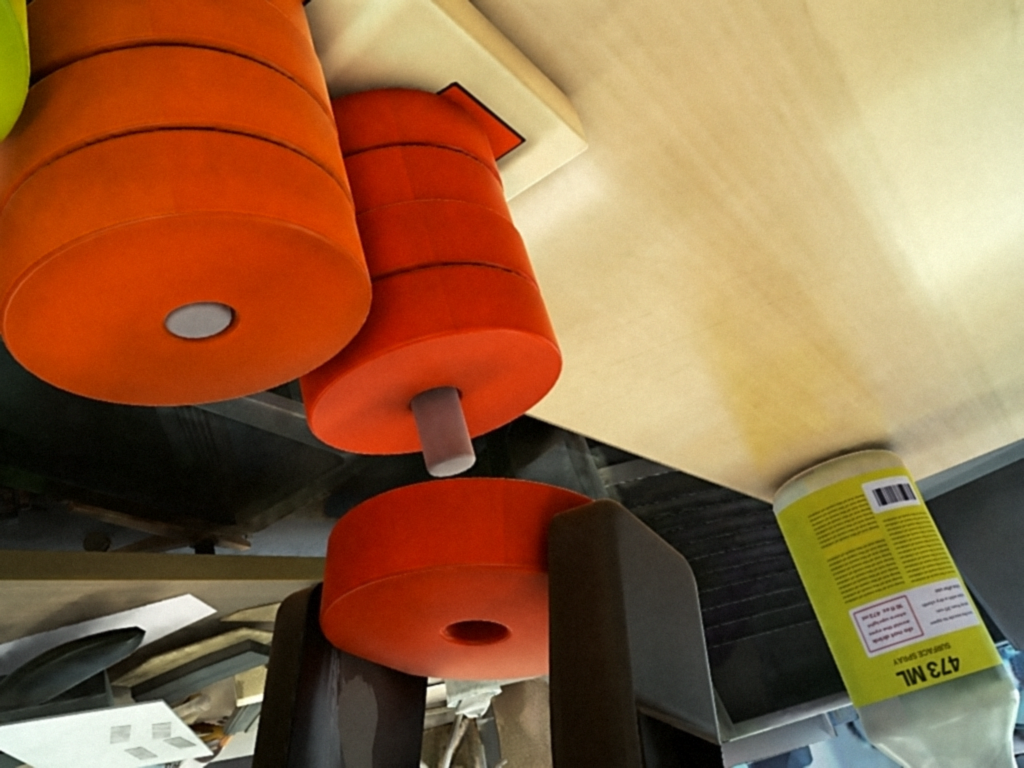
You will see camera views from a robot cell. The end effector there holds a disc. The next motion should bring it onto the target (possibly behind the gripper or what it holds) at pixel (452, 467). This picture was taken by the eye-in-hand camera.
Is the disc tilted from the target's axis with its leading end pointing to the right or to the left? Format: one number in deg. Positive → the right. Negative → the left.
+14
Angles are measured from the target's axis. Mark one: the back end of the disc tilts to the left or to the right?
left
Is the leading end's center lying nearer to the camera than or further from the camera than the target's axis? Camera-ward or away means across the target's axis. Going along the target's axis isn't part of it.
Nearer
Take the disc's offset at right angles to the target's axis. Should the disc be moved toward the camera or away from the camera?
away from the camera
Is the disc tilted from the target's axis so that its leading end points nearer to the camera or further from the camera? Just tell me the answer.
Further
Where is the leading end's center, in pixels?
[481, 550]
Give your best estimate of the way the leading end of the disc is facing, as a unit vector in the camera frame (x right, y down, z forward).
[-0.01, -0.82, 0.58]
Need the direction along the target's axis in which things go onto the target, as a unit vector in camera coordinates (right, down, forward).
[-0.27, -0.87, 0.41]
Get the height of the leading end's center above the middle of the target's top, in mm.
14.6 mm
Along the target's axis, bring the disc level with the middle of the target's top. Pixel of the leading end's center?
[452, 443]
